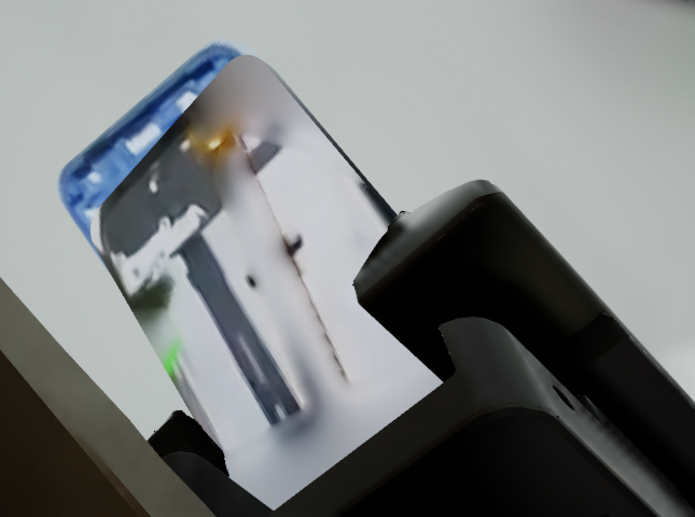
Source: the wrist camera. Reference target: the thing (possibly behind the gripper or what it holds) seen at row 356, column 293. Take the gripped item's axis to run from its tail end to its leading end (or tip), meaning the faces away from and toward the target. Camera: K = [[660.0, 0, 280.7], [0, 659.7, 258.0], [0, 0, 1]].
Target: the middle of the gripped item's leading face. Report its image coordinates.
(317, 356)

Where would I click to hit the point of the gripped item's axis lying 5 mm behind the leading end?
(309, 358)

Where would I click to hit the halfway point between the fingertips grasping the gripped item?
(297, 339)

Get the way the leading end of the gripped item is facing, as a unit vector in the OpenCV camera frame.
[0.44, 0.06, 0.89]

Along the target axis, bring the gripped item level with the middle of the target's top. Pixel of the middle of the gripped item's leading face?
(343, 328)

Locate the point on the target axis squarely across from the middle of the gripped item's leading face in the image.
(262, 387)

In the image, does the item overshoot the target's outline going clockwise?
No.

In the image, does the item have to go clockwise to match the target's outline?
Yes.

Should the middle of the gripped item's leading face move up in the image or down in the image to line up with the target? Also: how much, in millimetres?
Down, 11 mm

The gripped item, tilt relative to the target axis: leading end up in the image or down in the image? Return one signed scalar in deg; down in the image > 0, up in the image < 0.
+15

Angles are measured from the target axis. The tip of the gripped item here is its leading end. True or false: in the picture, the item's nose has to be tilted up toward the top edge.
True

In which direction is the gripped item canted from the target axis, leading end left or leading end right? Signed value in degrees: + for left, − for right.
-6
